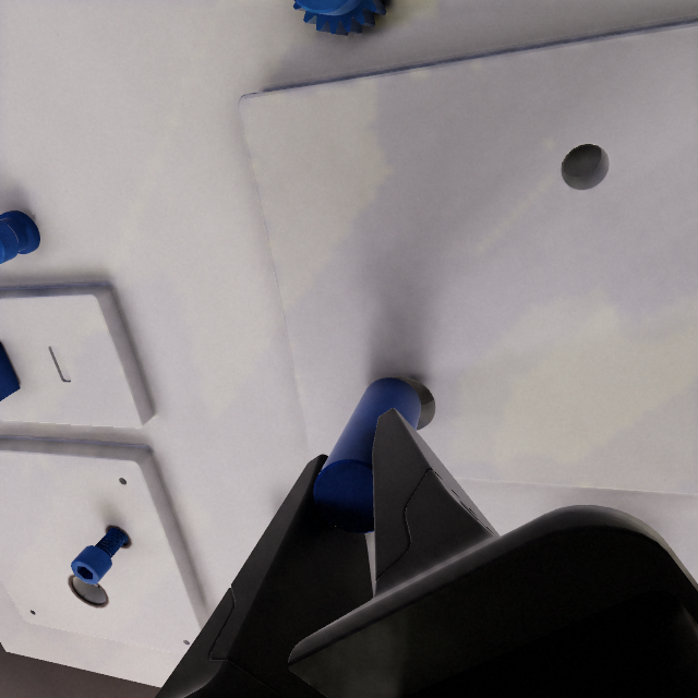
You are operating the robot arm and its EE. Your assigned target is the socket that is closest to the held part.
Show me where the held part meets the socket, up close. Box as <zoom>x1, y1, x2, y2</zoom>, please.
<zoom>260, 290, 520, 550</zoom>
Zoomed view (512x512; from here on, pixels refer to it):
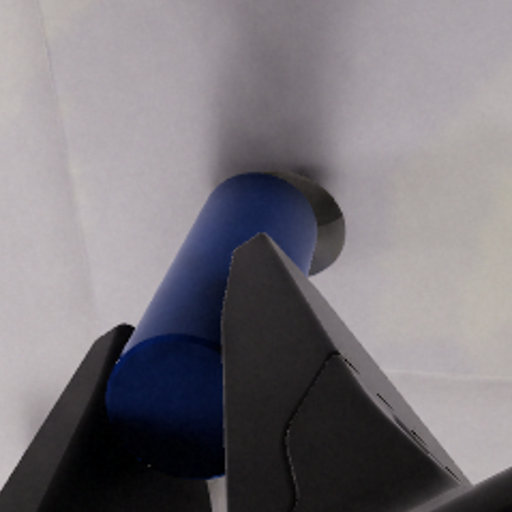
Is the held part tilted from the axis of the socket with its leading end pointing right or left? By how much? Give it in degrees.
0 degrees
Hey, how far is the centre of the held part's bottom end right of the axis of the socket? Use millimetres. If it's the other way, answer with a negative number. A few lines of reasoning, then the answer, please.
Leading end at (259, 225), socket at (282, 226)
Gap along the axis ≈ 2.4 mm
Pushed straight in, it lands at (263, 216)
Its miss has a component of 22.2 px left
Scale that way ≈ 7.24 px/mm
Offset = 22.2 / 7.24 = 3.1 mm
Answer: -3.1
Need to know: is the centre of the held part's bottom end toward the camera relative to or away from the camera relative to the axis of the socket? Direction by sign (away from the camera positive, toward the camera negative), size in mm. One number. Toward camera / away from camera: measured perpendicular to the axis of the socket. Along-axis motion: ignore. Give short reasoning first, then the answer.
Leading end at (259, 225), socket at (282, 226)
Gap along the axis ≈ 2.4 mm
Pushed straight in, it lands at (263, 216)
Its miss has a component of 2.5 px toward the camera
Scale that way ≈ 5.94 px/mm
Offset = 2.5 / 5.94 = 0.4 mm
Answer: -0.4
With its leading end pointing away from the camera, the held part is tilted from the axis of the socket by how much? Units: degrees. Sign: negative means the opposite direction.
13
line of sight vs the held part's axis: 22 degrees
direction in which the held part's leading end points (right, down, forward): [0.22, -0.26, 0.94]
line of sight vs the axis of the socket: 35 degrees
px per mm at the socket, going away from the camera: 5.9
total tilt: 13 degrees
